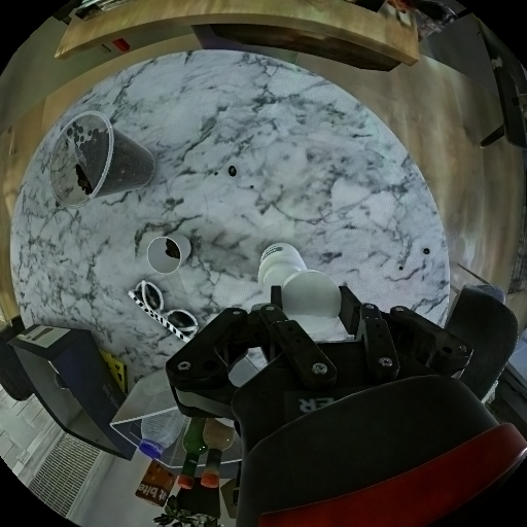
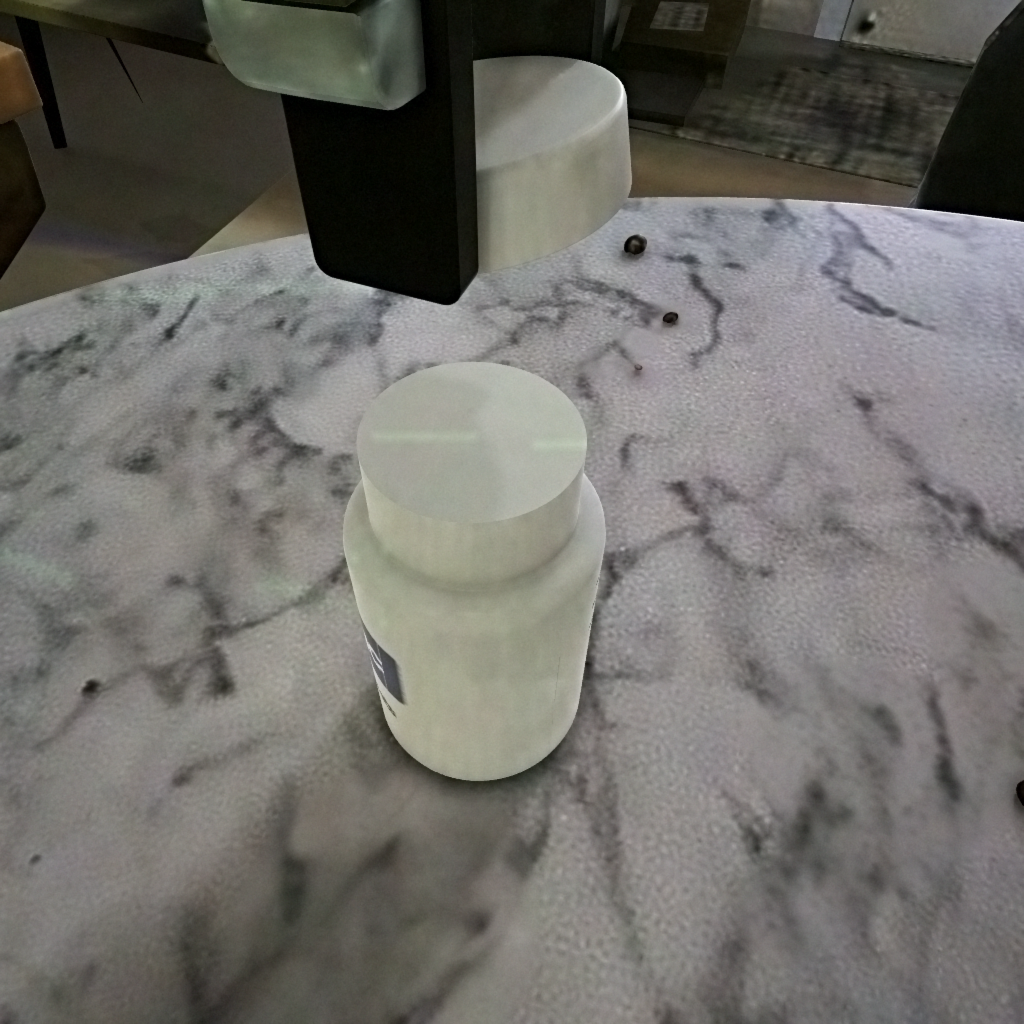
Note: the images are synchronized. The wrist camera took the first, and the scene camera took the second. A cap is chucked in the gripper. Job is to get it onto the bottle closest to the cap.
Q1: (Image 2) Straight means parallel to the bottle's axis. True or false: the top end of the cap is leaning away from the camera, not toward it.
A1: True
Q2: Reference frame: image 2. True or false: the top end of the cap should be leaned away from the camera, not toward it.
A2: False
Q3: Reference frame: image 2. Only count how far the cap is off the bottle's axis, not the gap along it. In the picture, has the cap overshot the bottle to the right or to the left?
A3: It has overshot to the right.
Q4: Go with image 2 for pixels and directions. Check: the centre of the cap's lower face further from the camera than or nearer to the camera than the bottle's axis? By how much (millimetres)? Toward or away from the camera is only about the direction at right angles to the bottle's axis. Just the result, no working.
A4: Further, 16.1 mm
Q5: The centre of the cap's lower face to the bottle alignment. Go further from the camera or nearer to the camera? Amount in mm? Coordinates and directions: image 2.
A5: Nearer, 16.1 mm
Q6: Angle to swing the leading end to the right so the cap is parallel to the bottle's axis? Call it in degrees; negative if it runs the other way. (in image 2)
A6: -9
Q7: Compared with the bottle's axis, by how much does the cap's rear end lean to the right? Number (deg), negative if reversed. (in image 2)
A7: -9
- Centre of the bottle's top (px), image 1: x=285, y=288
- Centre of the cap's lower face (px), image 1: x=308, y=299
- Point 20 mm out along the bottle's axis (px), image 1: x=286, y=297
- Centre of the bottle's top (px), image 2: x=472, y=434
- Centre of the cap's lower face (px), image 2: x=480, y=201
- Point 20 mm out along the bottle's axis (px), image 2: x=470, y=341
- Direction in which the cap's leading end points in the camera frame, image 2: [0.15, 0.69, 0.71]
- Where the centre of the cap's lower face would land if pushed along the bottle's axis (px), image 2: x=483, y=375
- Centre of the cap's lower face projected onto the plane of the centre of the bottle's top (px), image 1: x=302, y=283
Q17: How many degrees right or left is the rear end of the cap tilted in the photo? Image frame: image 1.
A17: 3° right.
